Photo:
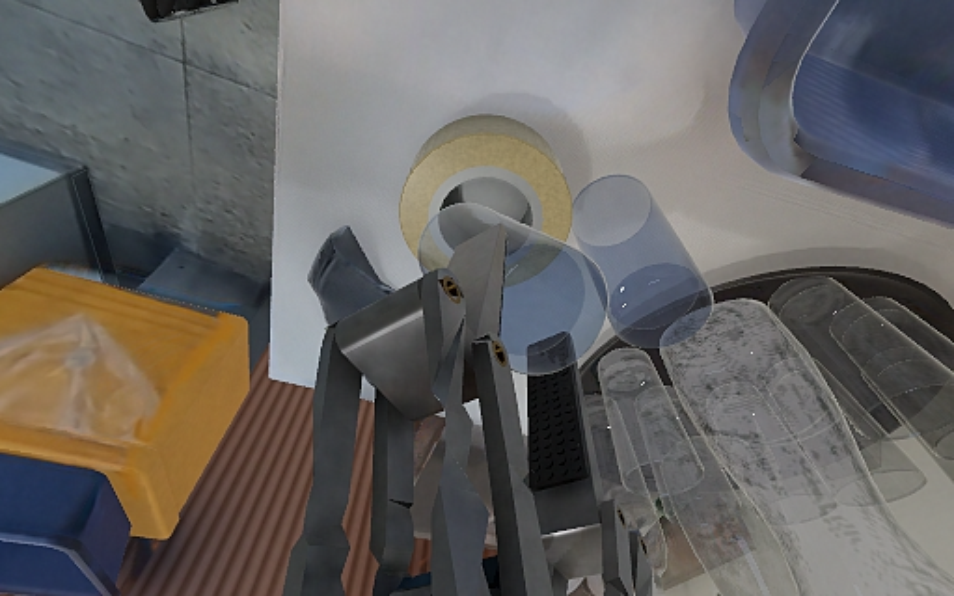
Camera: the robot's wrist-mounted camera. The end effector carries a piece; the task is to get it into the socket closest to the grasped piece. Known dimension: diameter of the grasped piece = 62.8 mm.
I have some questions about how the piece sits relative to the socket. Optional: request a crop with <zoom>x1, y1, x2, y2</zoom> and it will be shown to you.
<zoom>280, 100, 700, 520</zoom>
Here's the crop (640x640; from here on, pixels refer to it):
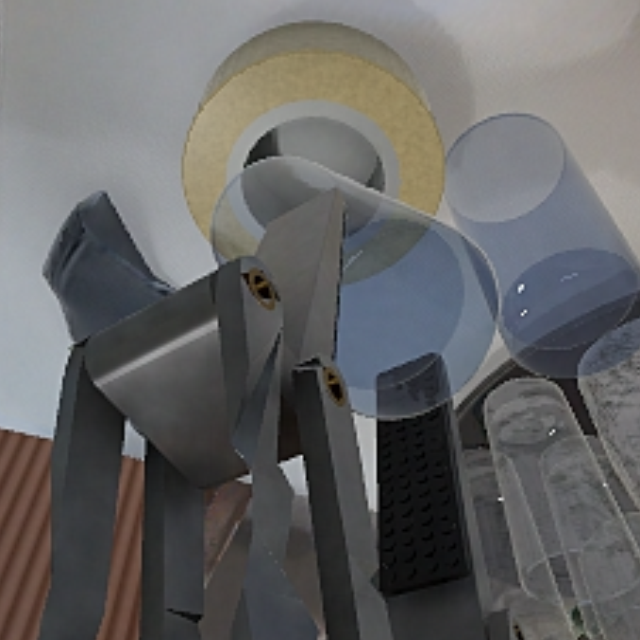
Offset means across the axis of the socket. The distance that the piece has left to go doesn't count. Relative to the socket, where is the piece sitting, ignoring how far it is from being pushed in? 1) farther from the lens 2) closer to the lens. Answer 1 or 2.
1
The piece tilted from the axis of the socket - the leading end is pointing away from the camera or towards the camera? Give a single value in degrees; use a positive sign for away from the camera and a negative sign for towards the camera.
21
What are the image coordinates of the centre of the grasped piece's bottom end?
(282, 230)
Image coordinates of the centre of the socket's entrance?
(312, 186)
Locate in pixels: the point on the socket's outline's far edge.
(309, 246)
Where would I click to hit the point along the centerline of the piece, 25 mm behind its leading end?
(299, 243)
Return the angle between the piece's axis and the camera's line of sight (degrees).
19
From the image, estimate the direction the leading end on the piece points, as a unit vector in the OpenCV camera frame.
[-0.29, -0.31, 0.91]
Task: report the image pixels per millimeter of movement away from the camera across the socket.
2.0
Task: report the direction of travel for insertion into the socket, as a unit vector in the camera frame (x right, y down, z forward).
[0.02, -0.63, 0.77]
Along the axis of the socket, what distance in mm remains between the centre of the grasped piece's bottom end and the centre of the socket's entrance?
Hard to tell at this size: about 0 to 28 mm. A closer look would settle it.
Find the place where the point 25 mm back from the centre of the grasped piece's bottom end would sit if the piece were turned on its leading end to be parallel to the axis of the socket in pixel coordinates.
(279, 265)
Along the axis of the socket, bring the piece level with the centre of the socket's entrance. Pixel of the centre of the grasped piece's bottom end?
(284, 204)
